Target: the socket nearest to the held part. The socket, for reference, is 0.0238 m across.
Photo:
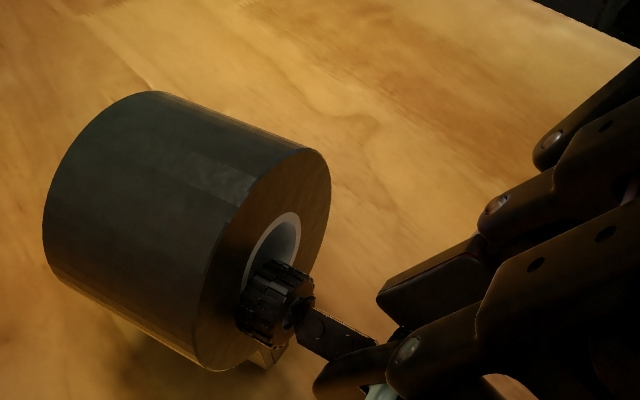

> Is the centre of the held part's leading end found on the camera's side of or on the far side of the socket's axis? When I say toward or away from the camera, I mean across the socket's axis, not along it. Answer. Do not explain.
Camera's side
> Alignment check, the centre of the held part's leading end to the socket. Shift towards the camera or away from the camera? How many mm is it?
5.0 mm away
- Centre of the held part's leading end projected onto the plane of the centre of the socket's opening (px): (250, 289)
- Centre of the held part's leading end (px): (258, 293)
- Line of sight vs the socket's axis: 67 degrees
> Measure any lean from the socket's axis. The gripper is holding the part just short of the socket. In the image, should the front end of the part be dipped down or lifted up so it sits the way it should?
down
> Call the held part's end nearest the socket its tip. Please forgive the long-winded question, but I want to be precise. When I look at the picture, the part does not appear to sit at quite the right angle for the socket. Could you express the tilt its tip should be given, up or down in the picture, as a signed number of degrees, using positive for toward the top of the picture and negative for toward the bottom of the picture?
-2°
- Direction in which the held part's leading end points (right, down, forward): [-0.84, -0.38, 0.39]
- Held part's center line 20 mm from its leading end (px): (322, 329)
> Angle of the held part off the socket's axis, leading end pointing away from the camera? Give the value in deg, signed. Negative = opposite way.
1
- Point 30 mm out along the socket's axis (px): (370, 308)
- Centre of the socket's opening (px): (272, 261)
